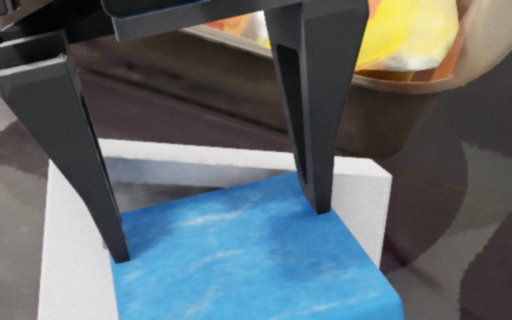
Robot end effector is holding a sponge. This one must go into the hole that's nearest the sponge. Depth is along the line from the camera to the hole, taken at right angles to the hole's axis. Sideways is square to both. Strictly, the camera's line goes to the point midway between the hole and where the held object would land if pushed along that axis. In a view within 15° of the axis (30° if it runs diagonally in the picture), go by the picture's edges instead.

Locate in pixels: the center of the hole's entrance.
(214, 222)
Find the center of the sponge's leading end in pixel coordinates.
(210, 218)
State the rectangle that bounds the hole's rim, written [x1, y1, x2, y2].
[101, 179, 324, 262]
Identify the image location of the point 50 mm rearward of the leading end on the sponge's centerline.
(234, 275)
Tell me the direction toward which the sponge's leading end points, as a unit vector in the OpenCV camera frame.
[-0.19, -0.30, 0.93]
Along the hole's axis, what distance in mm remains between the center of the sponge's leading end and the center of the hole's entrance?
0.8 mm
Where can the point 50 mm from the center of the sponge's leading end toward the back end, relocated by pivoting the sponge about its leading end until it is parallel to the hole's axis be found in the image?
(232, 262)
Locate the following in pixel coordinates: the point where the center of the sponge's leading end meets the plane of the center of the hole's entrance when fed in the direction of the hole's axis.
(210, 217)
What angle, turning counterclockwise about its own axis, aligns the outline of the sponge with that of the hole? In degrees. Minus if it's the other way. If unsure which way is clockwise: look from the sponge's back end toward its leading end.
-18
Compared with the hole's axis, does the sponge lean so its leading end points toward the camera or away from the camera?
Toward
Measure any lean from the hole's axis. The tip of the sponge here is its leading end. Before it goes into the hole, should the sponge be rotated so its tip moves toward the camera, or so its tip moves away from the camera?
It should be rotated so its tip moves away from the camera.
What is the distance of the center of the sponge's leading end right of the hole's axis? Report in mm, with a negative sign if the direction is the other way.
-0.6
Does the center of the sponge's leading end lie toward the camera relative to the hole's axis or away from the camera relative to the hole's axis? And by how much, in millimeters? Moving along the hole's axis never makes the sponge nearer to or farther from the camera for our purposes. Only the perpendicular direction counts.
Toward, 2.3 mm
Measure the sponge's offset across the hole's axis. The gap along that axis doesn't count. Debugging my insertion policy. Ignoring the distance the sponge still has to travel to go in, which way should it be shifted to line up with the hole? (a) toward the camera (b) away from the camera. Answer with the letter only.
b
